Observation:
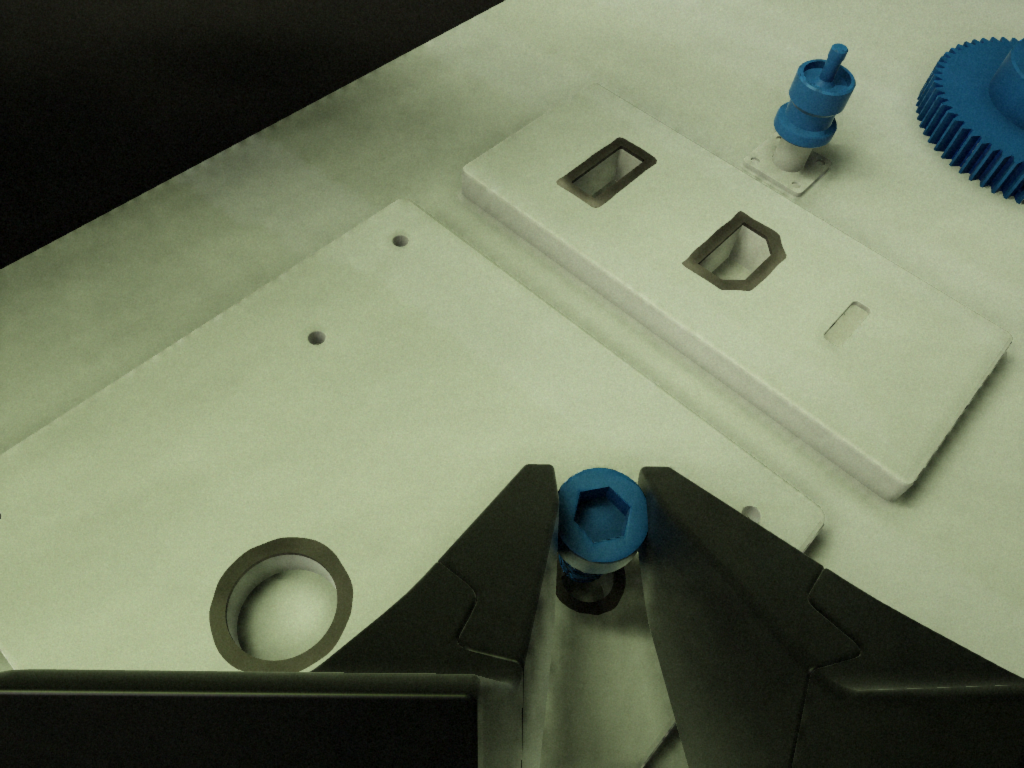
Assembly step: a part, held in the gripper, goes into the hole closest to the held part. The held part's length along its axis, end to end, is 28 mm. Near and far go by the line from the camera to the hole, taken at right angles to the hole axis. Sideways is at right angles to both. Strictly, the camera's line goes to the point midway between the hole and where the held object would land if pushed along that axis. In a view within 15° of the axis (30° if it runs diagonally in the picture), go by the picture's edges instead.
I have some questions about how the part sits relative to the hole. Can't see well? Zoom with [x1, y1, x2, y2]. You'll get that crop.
[490, 440, 720, 670]
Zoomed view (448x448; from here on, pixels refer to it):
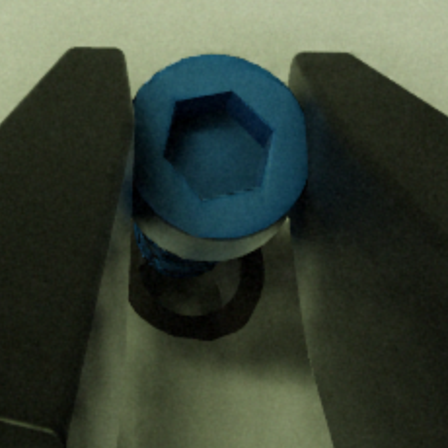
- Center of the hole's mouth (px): x=190, y=264
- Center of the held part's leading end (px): x=181, y=228
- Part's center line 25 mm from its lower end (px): x=213, y=155
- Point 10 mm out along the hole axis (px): x=209, y=221
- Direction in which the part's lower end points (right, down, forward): [0.00, 0.41, 0.91]
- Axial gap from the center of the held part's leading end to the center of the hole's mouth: 0.0020 m
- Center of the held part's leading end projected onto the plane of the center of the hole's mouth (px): x=178, y=236
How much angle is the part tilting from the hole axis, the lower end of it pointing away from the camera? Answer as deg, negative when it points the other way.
10.2
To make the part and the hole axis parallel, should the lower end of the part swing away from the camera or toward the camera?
Toward
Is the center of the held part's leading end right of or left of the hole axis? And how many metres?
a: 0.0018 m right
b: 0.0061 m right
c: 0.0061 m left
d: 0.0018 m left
d
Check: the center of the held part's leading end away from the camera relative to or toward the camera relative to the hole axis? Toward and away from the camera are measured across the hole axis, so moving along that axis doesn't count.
Away
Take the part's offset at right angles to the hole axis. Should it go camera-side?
Yes.
